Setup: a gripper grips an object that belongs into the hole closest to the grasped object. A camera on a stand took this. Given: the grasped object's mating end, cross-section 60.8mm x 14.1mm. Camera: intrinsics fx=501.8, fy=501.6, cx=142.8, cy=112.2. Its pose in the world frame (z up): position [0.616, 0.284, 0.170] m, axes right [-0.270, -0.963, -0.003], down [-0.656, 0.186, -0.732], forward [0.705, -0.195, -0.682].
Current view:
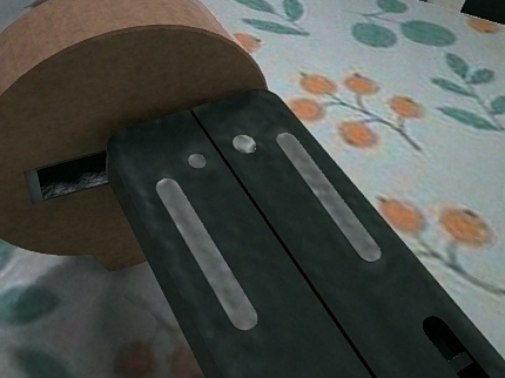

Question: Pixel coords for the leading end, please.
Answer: (186, 122)
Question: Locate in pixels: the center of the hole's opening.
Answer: (129, 161)
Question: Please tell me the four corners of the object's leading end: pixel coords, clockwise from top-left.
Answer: (108, 133), (261, 86), (252, 113), (107, 160)
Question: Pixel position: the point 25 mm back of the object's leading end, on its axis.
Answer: (226, 182)
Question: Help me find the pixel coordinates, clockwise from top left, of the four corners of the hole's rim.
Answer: (36, 169), (214, 124), (210, 154), (43, 199)
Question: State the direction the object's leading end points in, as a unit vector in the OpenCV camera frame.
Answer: [-0.42, -0.70, 0.58]
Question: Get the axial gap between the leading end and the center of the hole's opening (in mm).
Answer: 5
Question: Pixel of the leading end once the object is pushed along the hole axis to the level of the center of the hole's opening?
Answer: (181, 113)
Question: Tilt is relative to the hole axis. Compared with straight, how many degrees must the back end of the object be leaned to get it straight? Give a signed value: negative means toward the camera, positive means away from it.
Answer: -8.3°
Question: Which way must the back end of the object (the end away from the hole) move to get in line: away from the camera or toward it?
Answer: Toward it
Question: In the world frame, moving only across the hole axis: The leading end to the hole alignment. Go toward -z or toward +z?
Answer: -z
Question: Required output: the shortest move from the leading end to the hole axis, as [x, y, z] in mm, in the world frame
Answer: [-1.1, 18.2, -16.9]
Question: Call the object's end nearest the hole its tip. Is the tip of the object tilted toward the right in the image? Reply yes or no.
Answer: no
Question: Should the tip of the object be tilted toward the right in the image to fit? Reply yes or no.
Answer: yes
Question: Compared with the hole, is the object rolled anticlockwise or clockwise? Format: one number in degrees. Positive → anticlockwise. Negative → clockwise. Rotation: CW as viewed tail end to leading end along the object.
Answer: -2.0
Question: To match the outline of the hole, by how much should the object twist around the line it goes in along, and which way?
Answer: Anticlockwise, 2.0°.
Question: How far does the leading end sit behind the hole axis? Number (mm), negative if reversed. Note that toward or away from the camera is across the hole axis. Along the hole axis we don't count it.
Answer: -10
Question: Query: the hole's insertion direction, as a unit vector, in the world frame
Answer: [1.00, 0.06, 0.00]
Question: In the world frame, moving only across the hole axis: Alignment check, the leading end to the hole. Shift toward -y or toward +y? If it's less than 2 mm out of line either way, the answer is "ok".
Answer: +y
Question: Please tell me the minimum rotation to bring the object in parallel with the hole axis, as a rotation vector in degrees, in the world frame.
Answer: [0, 7, -6]
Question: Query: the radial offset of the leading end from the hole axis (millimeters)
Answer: 25
